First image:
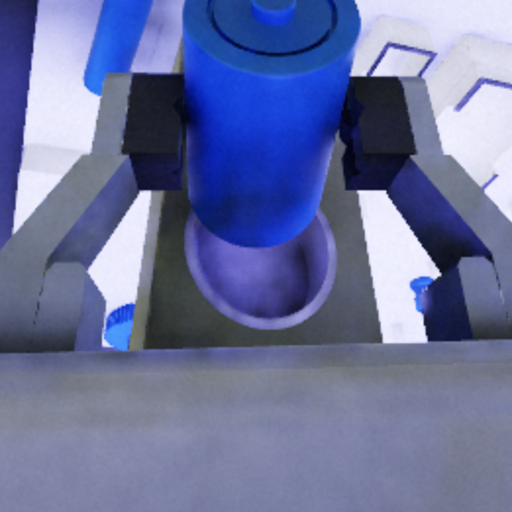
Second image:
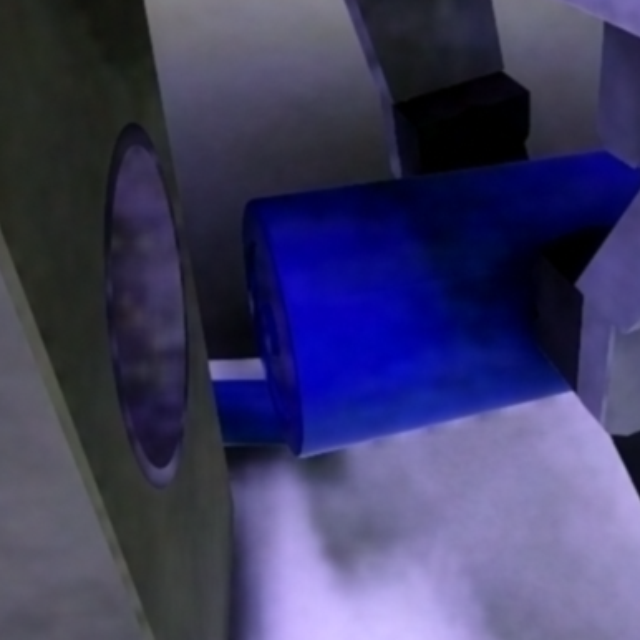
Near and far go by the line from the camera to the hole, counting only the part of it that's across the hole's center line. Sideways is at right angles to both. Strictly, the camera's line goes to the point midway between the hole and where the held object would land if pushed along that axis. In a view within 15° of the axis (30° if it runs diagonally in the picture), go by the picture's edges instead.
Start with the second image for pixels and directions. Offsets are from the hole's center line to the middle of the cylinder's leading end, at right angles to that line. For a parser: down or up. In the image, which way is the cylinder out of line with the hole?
down

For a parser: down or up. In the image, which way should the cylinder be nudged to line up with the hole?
up

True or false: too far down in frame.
True

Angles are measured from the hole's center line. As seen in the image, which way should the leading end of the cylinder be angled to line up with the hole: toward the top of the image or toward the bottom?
top

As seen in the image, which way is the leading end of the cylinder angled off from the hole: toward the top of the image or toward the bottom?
bottom

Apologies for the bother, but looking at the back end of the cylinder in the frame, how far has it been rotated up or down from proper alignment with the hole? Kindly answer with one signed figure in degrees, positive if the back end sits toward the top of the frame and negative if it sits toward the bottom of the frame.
+7°

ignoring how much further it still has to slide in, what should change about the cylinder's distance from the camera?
make it closer

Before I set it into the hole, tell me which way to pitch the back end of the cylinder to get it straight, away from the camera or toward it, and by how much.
Toward the camera by 10°
